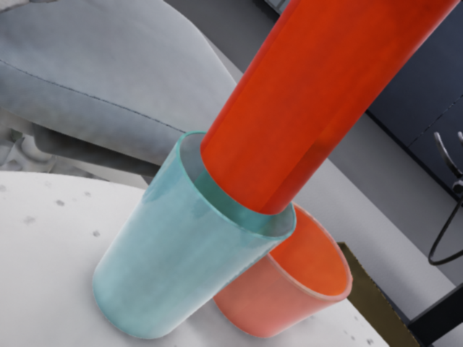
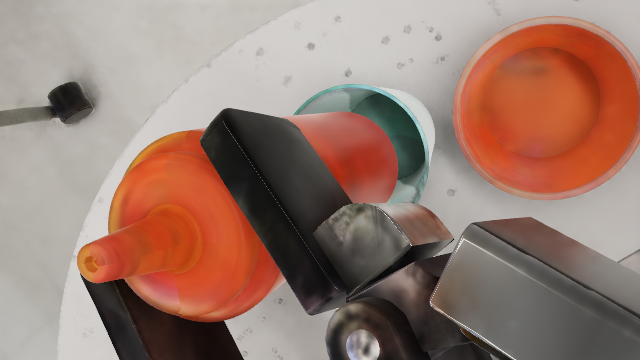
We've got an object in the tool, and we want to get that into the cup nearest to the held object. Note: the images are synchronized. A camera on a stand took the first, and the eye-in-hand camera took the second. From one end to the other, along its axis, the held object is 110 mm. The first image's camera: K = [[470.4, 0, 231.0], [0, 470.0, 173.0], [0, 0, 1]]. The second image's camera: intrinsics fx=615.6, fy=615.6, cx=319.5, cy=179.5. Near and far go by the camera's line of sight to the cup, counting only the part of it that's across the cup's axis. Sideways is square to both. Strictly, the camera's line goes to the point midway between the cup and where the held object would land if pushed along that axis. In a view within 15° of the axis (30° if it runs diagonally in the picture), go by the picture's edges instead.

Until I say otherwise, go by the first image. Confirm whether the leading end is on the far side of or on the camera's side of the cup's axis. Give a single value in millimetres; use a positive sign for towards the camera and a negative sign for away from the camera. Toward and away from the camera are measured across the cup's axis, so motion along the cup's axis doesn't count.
1.7
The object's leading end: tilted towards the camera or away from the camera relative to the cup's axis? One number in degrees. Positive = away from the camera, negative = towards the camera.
1
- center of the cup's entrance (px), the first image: [239, 181]
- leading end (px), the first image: [242, 175]
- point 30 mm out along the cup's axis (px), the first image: [299, 113]
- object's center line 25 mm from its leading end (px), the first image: [293, 118]
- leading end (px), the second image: [343, 166]
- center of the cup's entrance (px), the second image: [351, 162]
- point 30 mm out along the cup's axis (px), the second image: [324, 179]
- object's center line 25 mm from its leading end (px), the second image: [320, 183]
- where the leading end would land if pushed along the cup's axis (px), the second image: [346, 165]
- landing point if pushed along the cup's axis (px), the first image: [236, 181]
